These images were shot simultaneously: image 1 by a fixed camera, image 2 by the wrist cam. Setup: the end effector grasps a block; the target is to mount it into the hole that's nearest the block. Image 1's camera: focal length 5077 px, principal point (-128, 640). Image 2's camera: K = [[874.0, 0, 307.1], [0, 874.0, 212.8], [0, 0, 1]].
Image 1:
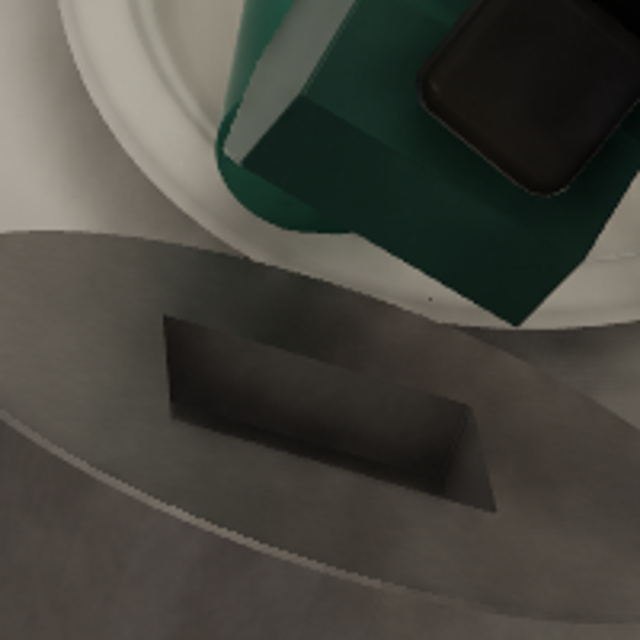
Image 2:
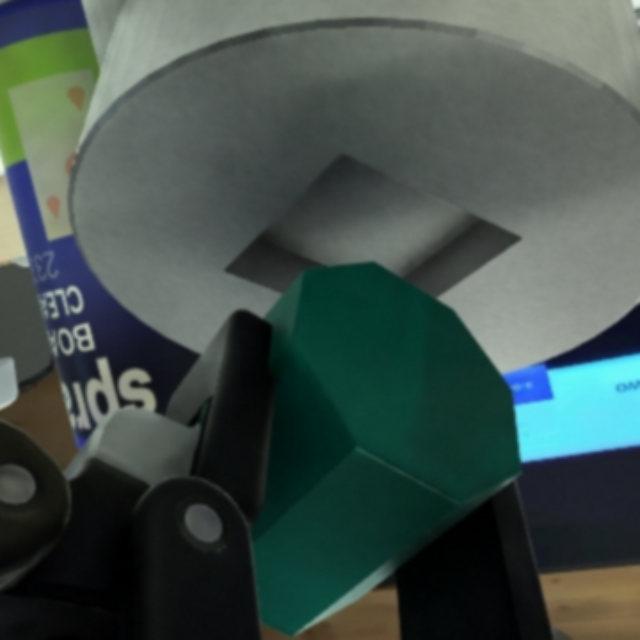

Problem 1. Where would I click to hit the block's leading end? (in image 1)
(368, 239)
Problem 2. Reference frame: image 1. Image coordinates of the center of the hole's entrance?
(326, 411)
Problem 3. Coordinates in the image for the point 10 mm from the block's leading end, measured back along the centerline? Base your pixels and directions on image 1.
(410, 169)
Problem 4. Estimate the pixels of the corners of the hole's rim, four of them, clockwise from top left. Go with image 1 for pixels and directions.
(162, 314), (471, 405), (498, 514), (171, 418)
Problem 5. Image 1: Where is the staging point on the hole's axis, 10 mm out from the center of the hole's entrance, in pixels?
(352, 339)
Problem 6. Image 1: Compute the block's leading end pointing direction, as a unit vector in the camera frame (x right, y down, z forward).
[-0.51, 0.85, 0.14]
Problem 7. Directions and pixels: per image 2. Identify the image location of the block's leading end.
(342, 358)
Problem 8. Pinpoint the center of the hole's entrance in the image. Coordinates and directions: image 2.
(366, 255)
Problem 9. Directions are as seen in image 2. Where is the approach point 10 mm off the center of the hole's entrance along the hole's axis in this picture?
(365, 300)
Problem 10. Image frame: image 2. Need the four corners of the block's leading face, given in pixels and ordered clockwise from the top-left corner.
(366, 254), (461, 312), (323, 446), (236, 399)
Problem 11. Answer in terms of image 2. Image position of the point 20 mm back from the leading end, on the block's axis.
(332, 449)
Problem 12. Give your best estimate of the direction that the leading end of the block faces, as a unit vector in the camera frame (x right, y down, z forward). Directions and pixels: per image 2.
[0.11, -0.55, 0.83]
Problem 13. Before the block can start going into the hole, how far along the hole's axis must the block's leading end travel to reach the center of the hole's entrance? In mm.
22.0 mm
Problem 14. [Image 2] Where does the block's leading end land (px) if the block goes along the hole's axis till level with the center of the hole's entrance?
(347, 253)
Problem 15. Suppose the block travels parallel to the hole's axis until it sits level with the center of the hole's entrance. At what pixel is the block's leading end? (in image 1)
(311, 399)
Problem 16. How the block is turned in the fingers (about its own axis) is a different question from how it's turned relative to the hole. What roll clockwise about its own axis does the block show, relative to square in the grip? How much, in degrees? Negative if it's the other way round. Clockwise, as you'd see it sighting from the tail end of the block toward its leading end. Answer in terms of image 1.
-0.5
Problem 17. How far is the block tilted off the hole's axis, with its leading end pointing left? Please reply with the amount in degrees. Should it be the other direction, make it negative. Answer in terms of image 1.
+11.4
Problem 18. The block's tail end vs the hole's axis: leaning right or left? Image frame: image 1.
Right
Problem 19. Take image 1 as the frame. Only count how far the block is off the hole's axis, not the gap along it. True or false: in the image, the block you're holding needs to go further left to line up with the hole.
False
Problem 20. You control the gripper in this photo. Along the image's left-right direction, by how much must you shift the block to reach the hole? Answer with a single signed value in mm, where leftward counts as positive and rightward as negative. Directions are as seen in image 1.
-2.2 mm
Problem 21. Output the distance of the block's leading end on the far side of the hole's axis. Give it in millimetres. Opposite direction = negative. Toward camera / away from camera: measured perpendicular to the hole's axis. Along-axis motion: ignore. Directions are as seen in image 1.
+2.9
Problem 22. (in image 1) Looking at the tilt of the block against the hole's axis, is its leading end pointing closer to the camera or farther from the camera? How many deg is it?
14.9° closer
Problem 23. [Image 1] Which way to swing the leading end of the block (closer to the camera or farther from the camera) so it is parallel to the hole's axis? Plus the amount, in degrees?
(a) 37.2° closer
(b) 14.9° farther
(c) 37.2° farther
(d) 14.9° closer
b
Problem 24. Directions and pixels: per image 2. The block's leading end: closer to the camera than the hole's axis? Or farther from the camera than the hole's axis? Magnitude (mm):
0.3 mm closer
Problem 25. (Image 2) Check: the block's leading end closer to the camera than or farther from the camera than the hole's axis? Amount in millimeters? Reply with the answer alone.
0.3 mm closer
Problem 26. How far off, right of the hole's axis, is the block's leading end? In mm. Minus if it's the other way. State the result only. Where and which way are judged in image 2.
-3.7
